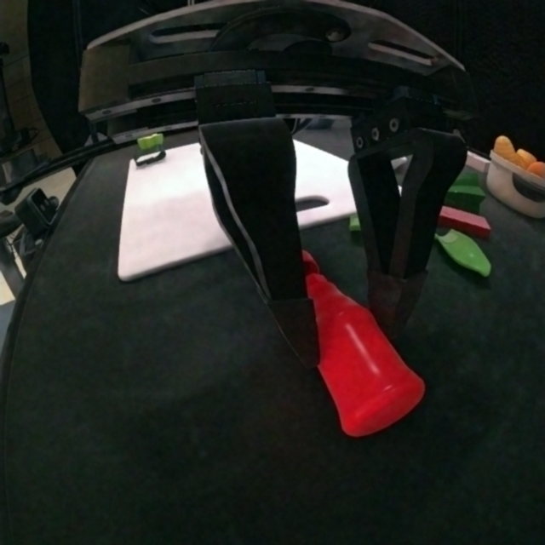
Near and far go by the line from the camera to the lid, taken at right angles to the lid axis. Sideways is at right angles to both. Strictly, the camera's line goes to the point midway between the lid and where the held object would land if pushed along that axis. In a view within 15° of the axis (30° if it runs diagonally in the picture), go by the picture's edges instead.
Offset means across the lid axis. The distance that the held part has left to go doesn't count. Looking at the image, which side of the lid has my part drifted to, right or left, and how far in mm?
Right, 1.4 mm

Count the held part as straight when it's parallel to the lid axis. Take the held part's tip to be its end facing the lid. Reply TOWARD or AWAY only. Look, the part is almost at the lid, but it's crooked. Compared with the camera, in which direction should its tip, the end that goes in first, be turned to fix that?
AWAY

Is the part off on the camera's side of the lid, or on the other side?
the camera's side

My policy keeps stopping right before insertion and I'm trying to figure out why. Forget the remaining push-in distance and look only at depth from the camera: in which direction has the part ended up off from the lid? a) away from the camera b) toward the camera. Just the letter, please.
b
